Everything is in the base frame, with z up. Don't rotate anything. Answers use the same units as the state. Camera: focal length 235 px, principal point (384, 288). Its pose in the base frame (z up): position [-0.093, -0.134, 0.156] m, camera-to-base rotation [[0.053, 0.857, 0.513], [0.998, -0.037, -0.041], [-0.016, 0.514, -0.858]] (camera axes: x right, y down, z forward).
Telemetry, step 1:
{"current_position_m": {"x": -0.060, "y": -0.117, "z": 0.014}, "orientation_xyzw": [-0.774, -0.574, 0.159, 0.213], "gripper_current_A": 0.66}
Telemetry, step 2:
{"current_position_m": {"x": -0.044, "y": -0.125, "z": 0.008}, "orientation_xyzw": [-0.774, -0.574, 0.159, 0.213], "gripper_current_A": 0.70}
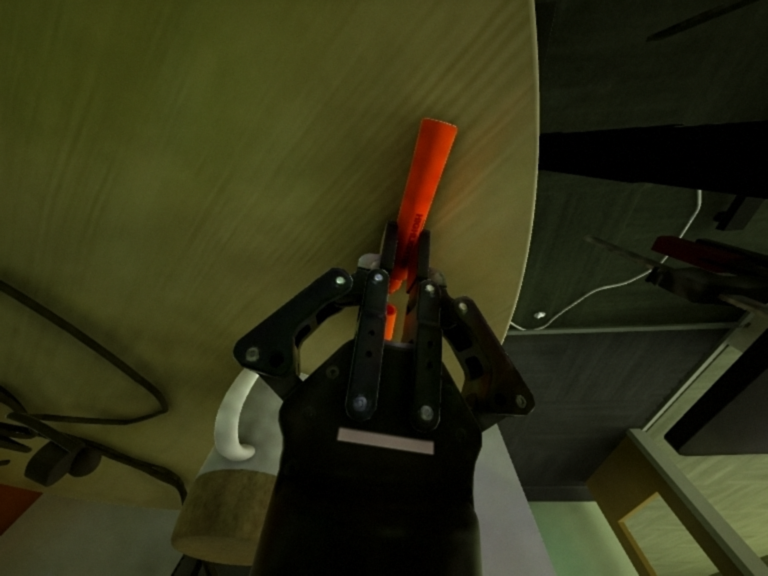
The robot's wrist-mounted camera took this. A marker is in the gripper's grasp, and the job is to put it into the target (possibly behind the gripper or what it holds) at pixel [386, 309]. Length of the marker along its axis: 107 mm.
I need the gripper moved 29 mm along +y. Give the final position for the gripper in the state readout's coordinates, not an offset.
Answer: {"x": -0.044, "y": -0.096, "z": 0.008}
